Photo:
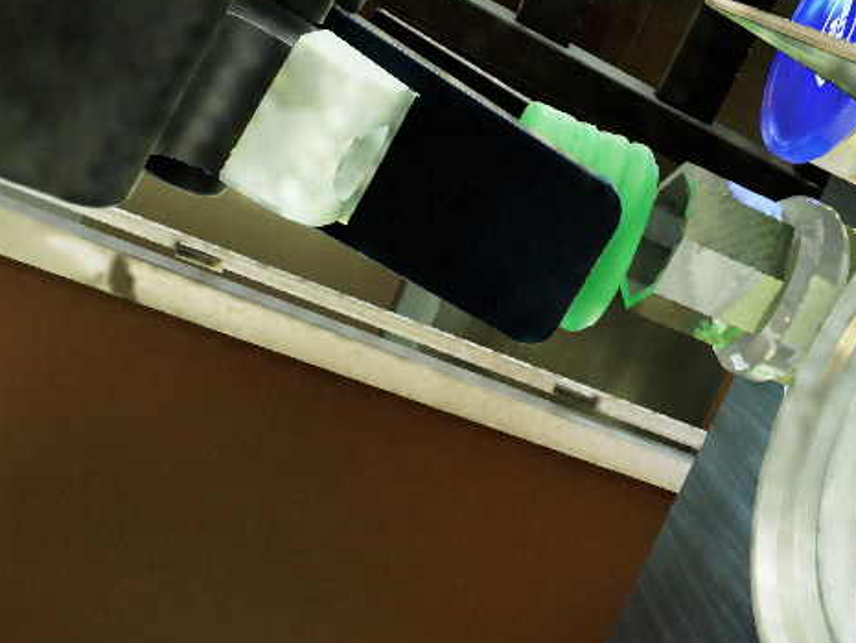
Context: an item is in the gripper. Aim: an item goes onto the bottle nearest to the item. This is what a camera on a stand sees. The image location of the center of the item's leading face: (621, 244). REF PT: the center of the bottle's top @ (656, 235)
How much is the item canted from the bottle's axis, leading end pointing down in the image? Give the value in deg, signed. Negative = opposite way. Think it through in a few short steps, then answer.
Leading end at (621, 244)
10 mm back along its center line: (551, 215)
If it were straight, that would be at (552, 214)
The difference has a component of 1.3 px down in the image
At about 7.78 px/mm, that's 1.3 / 7.78 = 0.2 mm
Its back end leans asin(0.2 / 10) = 1° that way, so its leading end points up in the image
Answer: -1
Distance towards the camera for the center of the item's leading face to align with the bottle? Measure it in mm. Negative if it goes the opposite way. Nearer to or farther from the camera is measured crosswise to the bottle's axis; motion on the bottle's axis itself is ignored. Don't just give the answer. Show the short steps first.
Leading end at (621, 244), bottle at (656, 235)
Gap along the axis ≈ 3.2 mm
Pushed straight on, it lands at (642, 254)
Its miss has a component of 5.4 px away from the camera
Scale that way ≈ 2.27 px/mm
Offset = 5.4 / 2.27 = 2.4 mm
Answer: 2.4
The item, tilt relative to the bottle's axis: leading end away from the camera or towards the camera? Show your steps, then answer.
Leading end at (621, 244)
10 mm back along its center line: (551, 215)
If it were straight, that would be at (552, 214)
The difference has a component of 1.8 px away from the camera
At about 1.64 px/mm, that's 1.8 / 1.64 = 1.1 mm
Its back end leans asin(1.1 / 10) = 6° that way, so its leading end points towards the camera
Answer: towards
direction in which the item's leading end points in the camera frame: [0.91, 0.36, 0.20]
